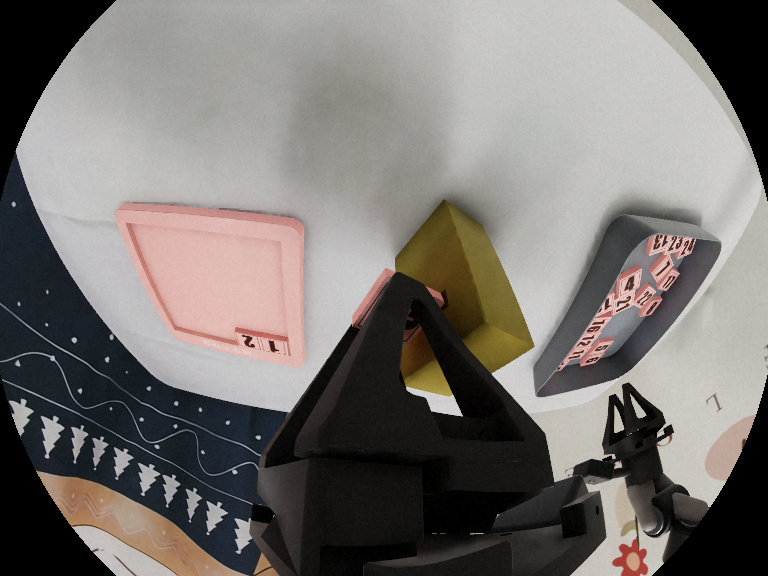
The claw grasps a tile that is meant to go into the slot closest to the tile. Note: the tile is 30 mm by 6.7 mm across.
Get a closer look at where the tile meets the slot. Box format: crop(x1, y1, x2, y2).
crop(320, 220, 470, 370)
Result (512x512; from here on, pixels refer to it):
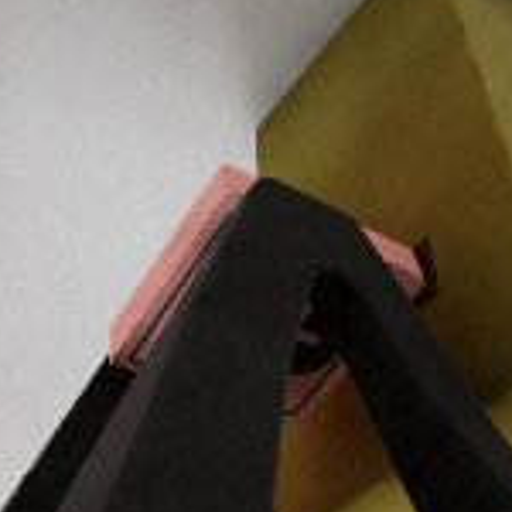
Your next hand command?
Roll the tile 10.9° clockwise, as seen from its rear end. Move the tile 5.8 mm to the far side. Then guide it straight in.
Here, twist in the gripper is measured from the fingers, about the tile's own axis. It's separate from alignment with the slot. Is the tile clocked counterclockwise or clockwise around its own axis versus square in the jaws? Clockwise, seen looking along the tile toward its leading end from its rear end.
counterclockwise
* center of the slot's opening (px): [355, 332]
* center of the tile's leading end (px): [354, 343]
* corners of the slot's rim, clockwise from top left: [286, 363], [427, 234], [439, 294], [288, 420]
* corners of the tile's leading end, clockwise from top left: [414, 250], [428, 282], [297, 429], [289, 395]
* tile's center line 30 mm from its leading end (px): [162, 266]
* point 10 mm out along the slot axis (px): [299, 308]
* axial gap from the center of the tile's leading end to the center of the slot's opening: 3.1 mm
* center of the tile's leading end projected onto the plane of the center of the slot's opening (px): [371, 350]
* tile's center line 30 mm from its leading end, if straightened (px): [162, 262]
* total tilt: 1.5°
